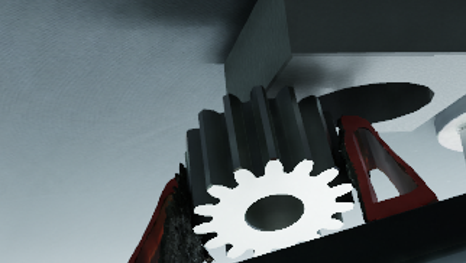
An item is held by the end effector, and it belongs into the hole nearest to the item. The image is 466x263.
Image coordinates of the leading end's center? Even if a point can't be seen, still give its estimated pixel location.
(259, 138)
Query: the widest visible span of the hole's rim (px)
139
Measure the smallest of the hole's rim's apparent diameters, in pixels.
40
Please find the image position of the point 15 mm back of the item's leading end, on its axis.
(268, 180)
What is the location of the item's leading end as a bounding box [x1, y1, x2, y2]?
[184, 84, 333, 185]
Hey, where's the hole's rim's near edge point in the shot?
(366, 84)
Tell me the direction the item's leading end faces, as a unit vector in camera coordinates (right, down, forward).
[-0.18, -0.63, 0.75]
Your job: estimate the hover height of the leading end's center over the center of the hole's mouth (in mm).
11.3
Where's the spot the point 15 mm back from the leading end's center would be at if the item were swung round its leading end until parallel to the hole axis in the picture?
(265, 191)
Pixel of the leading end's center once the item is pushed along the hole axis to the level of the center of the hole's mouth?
(255, 100)
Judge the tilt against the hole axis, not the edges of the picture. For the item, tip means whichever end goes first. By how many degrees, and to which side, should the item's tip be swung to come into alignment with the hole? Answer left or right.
6 degrees, right
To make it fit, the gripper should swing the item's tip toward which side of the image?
Right
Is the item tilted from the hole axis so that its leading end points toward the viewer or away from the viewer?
Away
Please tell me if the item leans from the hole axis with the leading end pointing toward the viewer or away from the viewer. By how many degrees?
25° away
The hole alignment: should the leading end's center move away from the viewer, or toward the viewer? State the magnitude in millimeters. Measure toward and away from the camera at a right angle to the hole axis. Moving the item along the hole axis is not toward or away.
21.5 mm away
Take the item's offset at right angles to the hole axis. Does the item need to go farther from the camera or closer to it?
Farther from the camera, by 21.5 mm.
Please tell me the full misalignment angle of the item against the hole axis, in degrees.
26
